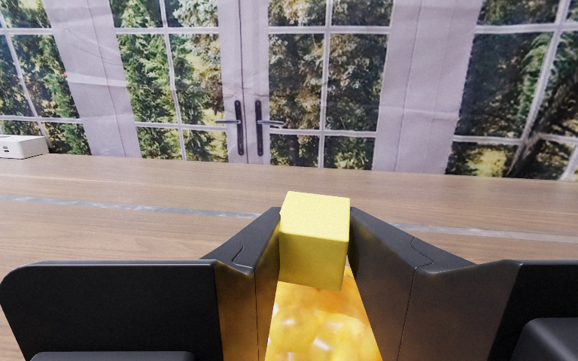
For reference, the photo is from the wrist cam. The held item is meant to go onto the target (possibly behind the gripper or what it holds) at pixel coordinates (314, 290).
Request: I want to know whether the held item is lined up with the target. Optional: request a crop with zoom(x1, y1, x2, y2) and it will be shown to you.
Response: zoom(250, 170, 390, 310)
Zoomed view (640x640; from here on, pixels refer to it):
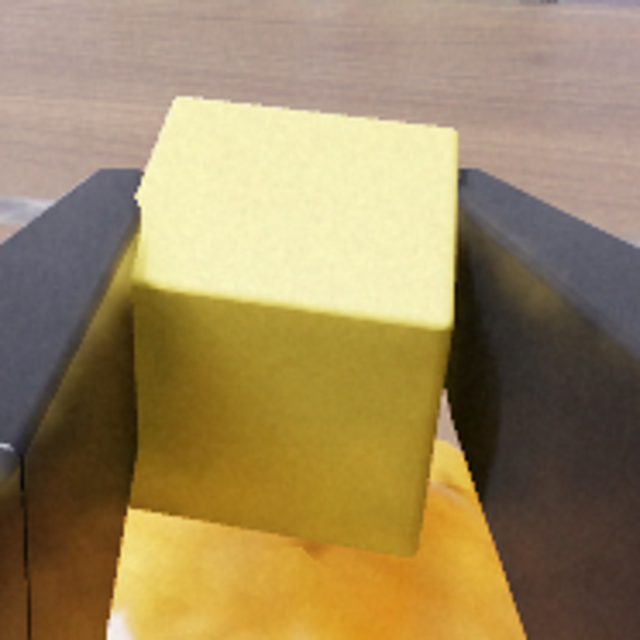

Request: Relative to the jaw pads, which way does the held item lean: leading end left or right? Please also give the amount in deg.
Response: 0°

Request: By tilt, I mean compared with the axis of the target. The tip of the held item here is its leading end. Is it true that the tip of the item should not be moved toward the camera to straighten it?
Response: No

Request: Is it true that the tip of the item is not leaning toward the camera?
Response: Yes

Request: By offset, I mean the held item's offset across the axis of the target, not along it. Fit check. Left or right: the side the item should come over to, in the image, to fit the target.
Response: Right

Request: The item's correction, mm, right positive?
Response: 2 mm

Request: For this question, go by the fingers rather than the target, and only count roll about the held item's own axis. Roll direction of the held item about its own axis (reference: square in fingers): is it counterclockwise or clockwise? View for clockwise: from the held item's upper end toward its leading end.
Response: Clockwise

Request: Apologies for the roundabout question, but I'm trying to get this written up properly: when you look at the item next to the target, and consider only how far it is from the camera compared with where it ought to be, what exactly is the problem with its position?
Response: It's too far from the camera

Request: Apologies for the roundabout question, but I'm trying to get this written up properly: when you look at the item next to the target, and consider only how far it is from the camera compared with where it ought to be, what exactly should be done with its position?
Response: Move it closer to the camera

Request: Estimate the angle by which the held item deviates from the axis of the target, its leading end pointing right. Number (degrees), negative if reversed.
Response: -1

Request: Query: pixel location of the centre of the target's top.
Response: (295, 550)

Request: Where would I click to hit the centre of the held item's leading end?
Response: (281, 420)

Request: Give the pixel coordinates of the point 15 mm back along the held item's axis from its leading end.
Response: (290, 288)

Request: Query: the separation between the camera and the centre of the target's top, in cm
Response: 12.1 cm

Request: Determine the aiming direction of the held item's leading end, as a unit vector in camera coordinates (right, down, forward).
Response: [-0.01, 0.86, 0.50]

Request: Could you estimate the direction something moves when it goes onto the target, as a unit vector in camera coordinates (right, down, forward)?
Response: [-0.01, 0.94, 0.33]

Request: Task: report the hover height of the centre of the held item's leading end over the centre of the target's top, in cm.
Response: 1.1

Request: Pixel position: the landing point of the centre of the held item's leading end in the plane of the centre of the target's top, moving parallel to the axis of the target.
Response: (276, 525)
